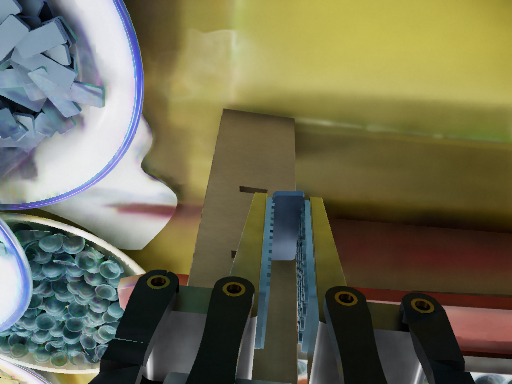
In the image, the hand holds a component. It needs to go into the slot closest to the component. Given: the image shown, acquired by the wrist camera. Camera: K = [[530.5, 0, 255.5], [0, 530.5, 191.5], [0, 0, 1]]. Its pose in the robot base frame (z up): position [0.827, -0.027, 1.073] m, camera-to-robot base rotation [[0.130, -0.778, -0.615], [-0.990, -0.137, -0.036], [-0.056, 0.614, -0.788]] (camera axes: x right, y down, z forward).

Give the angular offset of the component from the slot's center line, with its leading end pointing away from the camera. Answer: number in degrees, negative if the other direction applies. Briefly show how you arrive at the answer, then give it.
Leading end at (280, 258)
30 mm back along its center line: (288, 202)
If it were straight, that would be at (293, 203)
The difference has a component of 0.6 px away from the camera
At about 1.64 px/mm, that's 0.6 / 1.64 = 0.4 mm
Its back end leans asin(0.4 / 30) = 1° that way, so its leading end points towards the camera
Answer: -1
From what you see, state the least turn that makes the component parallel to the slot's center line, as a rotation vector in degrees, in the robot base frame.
[0, -1, -4]
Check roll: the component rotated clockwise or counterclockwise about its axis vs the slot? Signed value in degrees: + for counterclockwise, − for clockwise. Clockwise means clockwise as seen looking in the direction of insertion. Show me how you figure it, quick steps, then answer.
Across its leading end, its midline runs from (266, 259) to (295, 258)
Matched to the slot, that would run from (266, 257) to (295, 260)
So it's rolled about 7° counterclockwise
Answer: 7
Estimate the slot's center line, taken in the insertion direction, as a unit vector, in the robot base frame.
[-1.00, 0.00, 0.00]
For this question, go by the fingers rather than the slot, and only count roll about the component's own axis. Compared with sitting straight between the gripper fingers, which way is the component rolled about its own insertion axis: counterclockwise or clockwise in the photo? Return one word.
counterclockwise
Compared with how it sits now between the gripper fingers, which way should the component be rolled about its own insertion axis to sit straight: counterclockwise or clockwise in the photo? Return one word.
clockwise
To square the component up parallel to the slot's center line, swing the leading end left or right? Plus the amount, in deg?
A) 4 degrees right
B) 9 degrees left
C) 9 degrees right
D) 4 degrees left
D
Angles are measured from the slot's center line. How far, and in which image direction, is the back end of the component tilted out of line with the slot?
4° to the left
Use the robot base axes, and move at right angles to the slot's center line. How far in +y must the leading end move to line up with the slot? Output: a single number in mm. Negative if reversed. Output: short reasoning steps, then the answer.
Move right ≈ -14.1 mm, along [0.00, -1.00, 0.09]
Move away from the camera ≈ 5.4 mm, along [0.00, -0.09, -1.00]
y: -14.1 × -1.0 + 5.4 × -0.09 = 13.6 mm
Answer: 13.6
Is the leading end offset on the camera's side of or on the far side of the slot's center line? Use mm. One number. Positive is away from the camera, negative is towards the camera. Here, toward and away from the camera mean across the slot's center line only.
-5.4
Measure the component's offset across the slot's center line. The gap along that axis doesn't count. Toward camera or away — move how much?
5.4 mm away from the camera.
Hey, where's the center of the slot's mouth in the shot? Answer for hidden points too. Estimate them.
(247, 256)
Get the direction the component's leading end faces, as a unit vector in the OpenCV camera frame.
[-0.06, 0.80, 0.60]
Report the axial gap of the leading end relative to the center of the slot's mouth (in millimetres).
7.7
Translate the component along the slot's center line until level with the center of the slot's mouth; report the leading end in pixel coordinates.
(278, 271)
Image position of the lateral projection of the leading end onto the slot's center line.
(249, 243)
